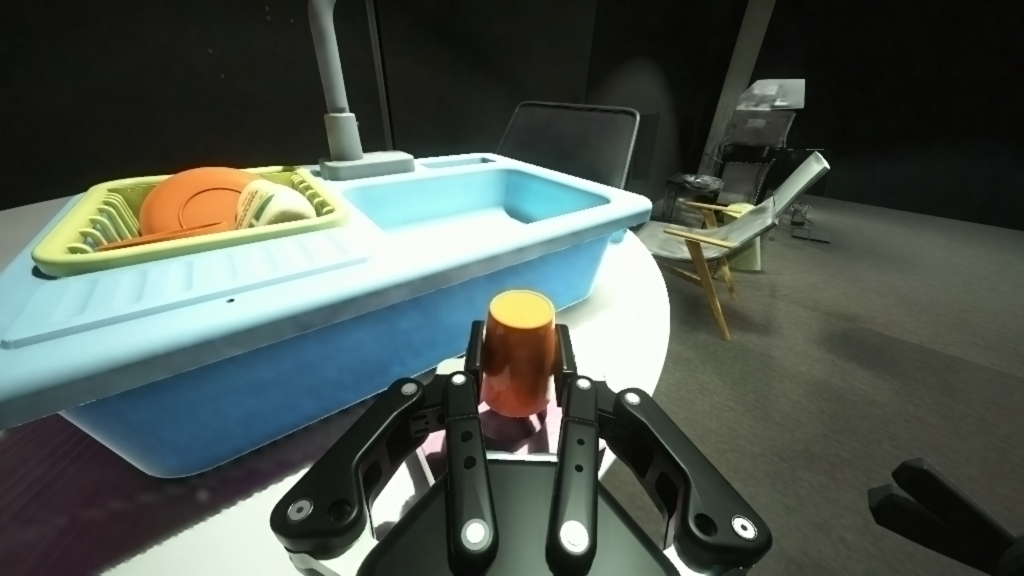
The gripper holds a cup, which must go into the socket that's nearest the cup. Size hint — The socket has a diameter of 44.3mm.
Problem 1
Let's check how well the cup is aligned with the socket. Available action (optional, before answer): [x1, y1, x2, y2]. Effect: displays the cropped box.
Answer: [400, 200, 660, 460]
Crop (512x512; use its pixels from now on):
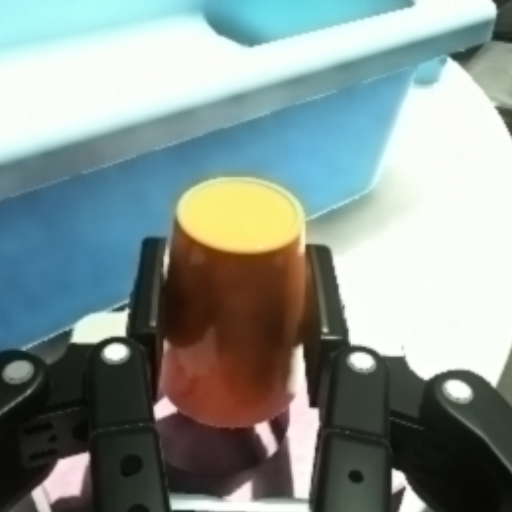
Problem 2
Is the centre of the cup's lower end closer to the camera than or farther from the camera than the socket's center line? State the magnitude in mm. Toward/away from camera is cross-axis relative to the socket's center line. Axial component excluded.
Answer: closer, 0.1 mm
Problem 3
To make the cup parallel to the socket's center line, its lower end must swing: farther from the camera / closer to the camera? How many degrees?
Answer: closer, 1.4 degrees
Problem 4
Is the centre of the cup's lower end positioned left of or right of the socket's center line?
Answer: right
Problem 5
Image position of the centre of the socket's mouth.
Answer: (213, 407)
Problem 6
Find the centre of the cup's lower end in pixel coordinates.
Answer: (229, 366)
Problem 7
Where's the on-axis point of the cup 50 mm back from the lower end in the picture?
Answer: (239, 221)
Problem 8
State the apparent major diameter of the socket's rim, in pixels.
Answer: 153 px
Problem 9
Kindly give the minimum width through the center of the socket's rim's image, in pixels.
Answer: 123 px
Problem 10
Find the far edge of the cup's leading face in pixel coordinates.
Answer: (231, 315)
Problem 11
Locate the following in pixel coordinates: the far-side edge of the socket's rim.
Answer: (217, 351)
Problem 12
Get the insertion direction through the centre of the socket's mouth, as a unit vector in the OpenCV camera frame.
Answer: [-0.03, 0.86, 0.51]
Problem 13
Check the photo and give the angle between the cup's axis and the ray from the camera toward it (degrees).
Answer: 42.1 degrees
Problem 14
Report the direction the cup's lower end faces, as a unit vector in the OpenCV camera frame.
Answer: [-0.04, 0.85, 0.53]
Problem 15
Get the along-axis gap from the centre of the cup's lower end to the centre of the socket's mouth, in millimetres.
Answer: 16.8 mm
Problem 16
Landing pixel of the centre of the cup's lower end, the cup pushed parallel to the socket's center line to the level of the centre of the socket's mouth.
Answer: (226, 408)
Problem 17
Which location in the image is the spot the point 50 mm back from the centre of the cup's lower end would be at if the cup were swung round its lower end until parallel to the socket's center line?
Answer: (237, 218)
